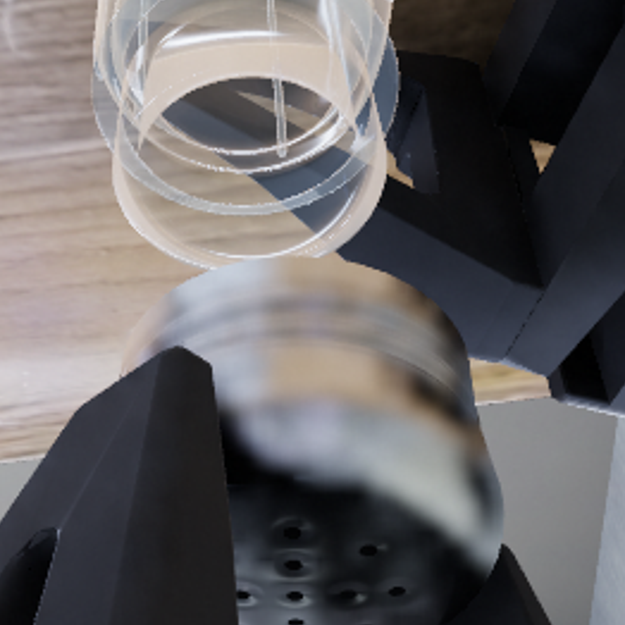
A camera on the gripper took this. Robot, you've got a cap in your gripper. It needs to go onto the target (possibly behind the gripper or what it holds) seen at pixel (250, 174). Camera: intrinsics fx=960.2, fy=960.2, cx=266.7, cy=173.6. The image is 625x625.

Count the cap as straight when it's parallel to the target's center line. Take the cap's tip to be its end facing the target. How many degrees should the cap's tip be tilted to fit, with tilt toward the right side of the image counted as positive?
-4°
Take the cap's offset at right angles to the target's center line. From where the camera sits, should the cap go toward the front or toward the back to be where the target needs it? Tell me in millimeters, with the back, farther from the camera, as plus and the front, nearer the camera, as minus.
-9 mm
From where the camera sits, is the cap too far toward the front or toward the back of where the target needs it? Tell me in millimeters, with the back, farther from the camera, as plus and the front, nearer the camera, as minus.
+9 mm
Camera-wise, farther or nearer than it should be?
Farther
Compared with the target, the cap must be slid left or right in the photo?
Left
